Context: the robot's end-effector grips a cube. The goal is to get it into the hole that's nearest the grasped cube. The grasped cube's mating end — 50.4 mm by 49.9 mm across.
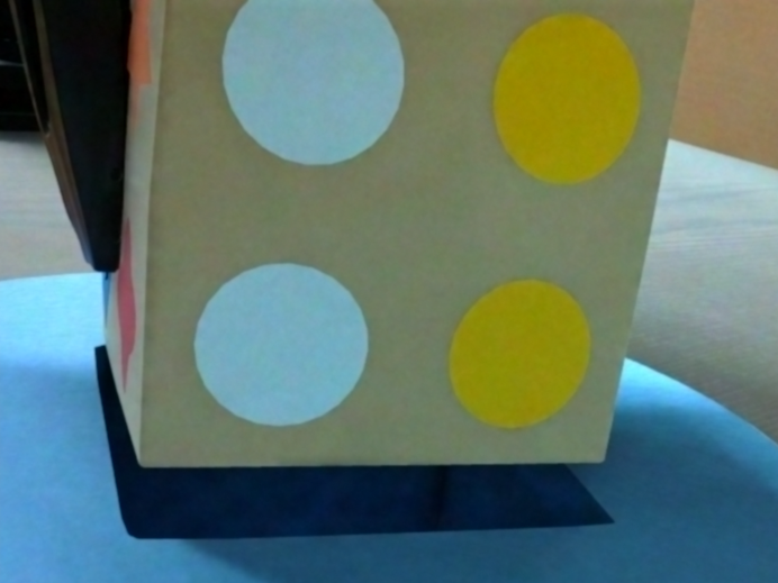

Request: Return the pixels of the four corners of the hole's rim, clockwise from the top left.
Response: [91, 342], [469, 358], [623, 527], [122, 541]
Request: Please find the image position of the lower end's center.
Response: [334, 398]
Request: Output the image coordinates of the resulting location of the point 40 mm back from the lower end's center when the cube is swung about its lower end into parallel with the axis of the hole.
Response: [378, 49]
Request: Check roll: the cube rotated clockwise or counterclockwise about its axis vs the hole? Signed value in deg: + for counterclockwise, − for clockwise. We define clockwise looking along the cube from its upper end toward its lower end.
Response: 1
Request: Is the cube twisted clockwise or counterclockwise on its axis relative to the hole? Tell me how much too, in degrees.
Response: Counterclockwise, 1°
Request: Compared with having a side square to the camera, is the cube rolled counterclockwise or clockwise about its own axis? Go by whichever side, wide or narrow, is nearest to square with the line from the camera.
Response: Counterclockwise
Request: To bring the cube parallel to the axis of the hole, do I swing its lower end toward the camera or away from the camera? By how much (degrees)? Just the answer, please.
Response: Away, 4°
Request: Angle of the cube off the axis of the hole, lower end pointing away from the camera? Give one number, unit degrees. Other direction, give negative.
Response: -4
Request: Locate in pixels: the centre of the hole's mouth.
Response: [337, 428]
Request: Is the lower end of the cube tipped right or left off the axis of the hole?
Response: Right
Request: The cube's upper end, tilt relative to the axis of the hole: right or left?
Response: Left
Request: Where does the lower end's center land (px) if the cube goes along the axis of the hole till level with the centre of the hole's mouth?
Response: [332, 416]
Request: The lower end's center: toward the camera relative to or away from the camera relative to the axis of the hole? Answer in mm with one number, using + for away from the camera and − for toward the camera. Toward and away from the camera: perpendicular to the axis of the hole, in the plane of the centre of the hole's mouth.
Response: 3
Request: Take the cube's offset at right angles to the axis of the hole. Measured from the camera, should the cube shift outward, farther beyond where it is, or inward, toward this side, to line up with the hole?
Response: Inward
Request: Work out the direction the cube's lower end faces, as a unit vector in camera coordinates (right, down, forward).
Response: [-0.15, 0.94, 0.30]
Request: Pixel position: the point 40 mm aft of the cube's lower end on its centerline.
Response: [368, 46]
